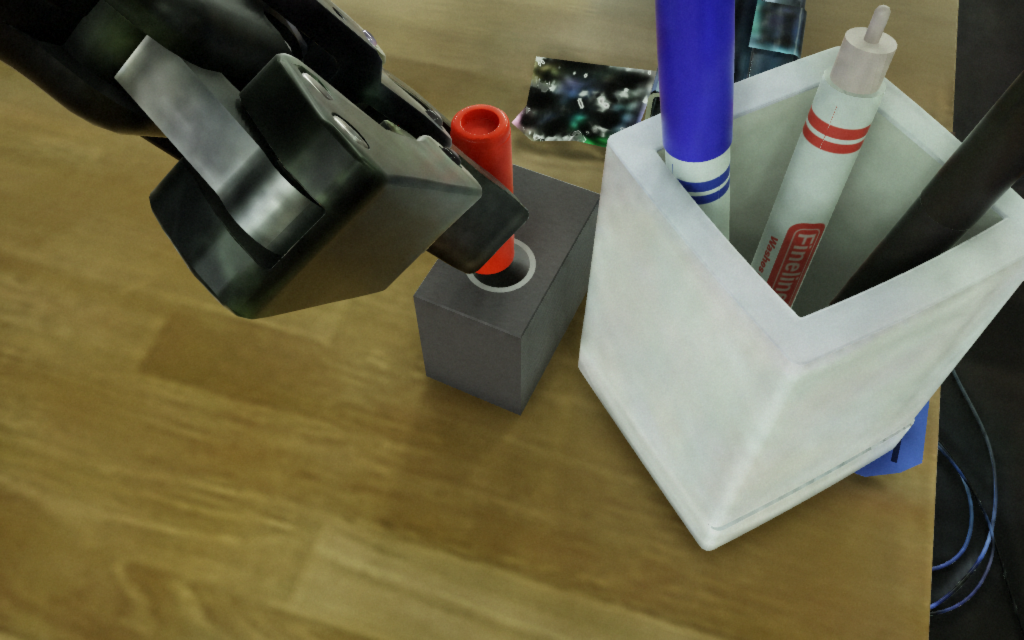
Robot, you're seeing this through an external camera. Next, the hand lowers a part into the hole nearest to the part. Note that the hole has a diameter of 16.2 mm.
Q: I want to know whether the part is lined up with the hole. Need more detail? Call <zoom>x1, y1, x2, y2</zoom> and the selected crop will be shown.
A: <zoom>400, 90, 640, 330</zoom>
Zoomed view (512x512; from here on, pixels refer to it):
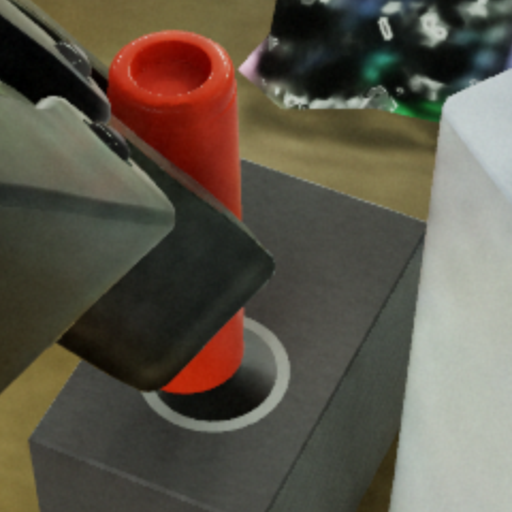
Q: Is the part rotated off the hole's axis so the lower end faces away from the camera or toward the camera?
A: Toward
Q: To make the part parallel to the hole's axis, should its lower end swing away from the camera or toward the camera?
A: Away
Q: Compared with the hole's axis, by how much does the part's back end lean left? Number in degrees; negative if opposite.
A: 0
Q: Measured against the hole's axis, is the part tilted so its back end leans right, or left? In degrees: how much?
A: 0 deg
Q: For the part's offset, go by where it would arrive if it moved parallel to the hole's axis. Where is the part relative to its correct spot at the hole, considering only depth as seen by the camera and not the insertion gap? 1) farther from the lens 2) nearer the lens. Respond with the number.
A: 2
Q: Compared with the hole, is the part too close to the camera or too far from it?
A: Too close
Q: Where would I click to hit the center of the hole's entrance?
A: (213, 370)
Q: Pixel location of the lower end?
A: (186, 350)
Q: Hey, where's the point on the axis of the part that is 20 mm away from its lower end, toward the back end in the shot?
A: (180, 235)
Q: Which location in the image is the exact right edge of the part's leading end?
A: (244, 348)
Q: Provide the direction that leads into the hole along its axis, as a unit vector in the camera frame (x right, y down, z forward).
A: [0.00, 0.57, 0.82]
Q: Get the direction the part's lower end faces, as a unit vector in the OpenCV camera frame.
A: [0.01, 0.61, 0.79]
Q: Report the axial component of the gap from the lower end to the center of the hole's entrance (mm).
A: 6.1
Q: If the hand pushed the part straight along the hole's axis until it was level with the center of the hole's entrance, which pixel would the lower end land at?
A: (187, 380)
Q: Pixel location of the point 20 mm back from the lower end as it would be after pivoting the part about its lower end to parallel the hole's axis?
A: (181, 242)
